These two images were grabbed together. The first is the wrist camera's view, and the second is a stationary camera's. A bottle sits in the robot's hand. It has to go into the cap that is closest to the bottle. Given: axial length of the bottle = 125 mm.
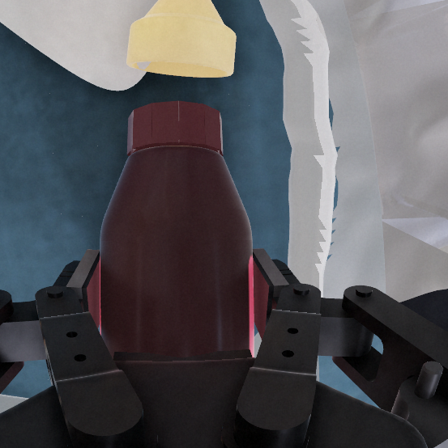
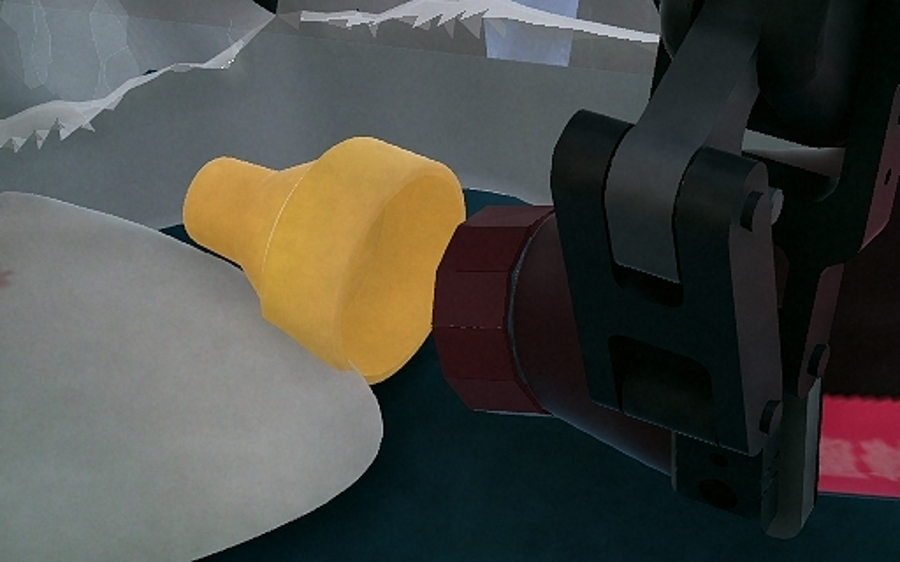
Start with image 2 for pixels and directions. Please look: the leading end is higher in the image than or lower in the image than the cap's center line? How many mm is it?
higher, 0.4 mm

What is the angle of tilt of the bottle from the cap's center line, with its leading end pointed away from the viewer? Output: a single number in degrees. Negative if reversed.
+12.8

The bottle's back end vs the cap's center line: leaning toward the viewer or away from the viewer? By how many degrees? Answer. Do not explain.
toward, 12.8°

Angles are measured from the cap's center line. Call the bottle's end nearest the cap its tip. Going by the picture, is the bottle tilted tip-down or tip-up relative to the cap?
tip-down

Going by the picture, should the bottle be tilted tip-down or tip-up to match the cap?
tip-up
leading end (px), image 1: (175, 118)
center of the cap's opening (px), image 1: (179, 69)
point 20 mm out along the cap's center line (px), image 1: (174, 119)
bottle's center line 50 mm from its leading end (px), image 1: (176, 246)
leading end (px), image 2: (494, 310)
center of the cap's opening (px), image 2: (402, 276)
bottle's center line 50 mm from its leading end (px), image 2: (739, 318)
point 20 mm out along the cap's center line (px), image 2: (496, 313)
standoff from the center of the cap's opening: 19.7 mm
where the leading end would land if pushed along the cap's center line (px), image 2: (402, 273)
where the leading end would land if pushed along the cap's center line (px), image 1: (179, 69)
